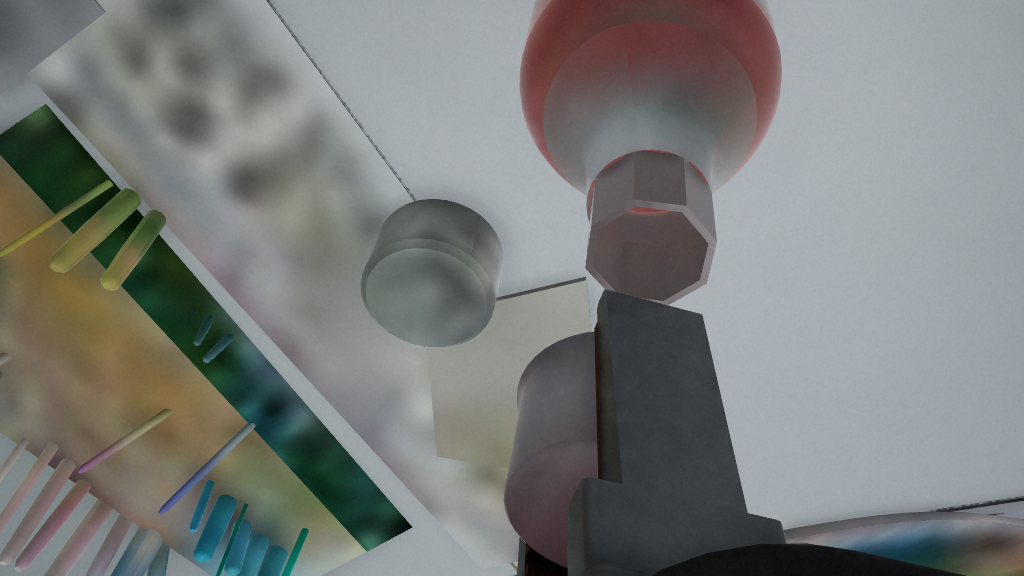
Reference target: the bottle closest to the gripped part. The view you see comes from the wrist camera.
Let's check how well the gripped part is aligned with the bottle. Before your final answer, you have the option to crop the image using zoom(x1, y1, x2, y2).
zoom(370, 120, 810, 560)
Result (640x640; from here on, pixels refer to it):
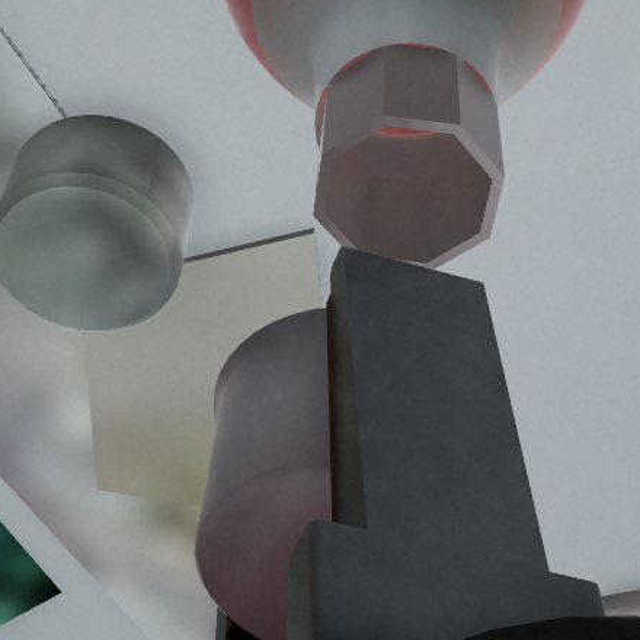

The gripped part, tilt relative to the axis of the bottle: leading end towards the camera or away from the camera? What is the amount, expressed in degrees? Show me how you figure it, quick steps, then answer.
If it were straight, the gripped part would be seen about 43° from end-on
It's seen about 44° from end-on
Its back end leans 44 - 43 = 1° away from the camera, so its leading end points towards the camera
Answer: towards, 1°

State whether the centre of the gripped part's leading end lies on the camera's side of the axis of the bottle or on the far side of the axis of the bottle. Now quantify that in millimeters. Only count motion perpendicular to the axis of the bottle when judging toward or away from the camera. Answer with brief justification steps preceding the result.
Leading end at (354, 416), bottle at (406, 197)
Gap along the axis ≈ 32.4 mm
Pushed straight on, it lands at (361, 244)
Its miss has a component of 48.7 px away from the camera
Scale that way ≈ 6.37 px/mm
Offset = 48.7 / 6.37 = 7.6 mm
Answer: far side, 7.6 mm

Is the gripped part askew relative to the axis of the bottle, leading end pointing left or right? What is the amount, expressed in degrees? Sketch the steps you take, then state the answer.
Leading end at (354, 416)
10 mm back along its center line: (349, 482)
If it were straight, that would be at (351, 482)
The difference has a component of 2.0 px left
At about 9.56 px/mm, that's 2.0 / 9.56 = 0.2 mm
Its back end leans asin(0.2 / 10) = 1° that way, so its leading end points right
Answer: right, 1°

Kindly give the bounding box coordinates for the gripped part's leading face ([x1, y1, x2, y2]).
[213, 307, 498, 514]

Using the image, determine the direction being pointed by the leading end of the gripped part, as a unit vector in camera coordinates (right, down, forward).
[0.14, -0.59, 0.79]

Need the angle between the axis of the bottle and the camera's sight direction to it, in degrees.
34°

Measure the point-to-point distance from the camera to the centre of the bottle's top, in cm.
17.3 cm

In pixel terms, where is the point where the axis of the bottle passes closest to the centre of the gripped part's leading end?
(406, 366)
